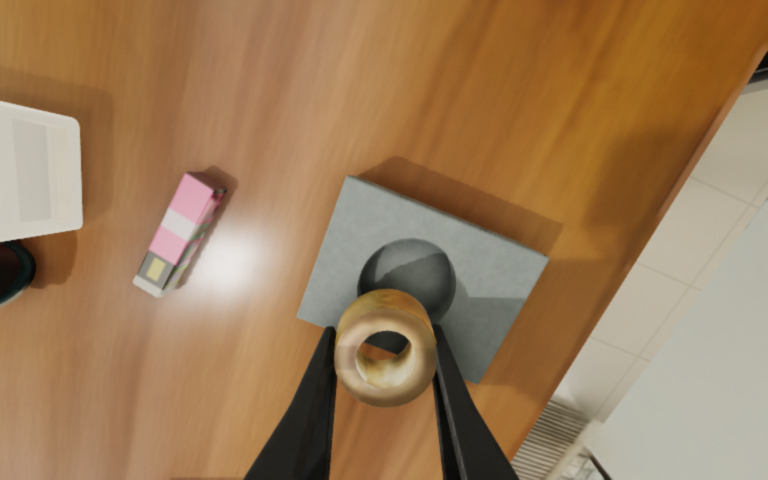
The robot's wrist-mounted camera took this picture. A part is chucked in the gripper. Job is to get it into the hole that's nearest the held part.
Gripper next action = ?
Shift the part 11.0 mm to the right and 19.6 mm nearer to the camera. Then slide it straight in.
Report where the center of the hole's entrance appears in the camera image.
(405, 288)
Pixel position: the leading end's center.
(382, 335)
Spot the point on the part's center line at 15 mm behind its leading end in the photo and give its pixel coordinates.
(381, 356)
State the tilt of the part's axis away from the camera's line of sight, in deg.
33 degrees
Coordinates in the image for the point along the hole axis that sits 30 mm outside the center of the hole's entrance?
(409, 321)
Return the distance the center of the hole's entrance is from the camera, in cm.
13.0 cm
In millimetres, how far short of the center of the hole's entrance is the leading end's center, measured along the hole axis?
7.4 mm
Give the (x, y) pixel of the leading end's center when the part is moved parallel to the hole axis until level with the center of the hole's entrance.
(383, 326)
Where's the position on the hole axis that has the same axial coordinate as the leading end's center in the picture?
(406, 295)
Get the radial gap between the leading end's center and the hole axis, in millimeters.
22.5 mm
